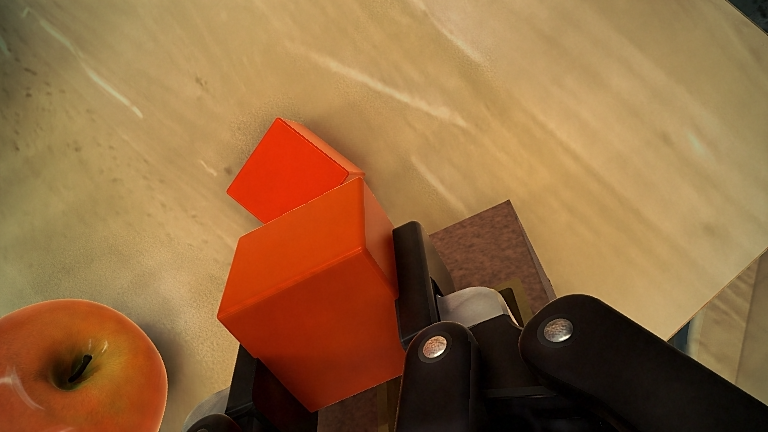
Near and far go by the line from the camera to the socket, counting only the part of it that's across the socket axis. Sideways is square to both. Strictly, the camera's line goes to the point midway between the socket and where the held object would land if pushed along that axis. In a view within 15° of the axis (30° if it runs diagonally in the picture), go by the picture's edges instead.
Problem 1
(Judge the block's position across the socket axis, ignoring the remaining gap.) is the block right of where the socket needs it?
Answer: no
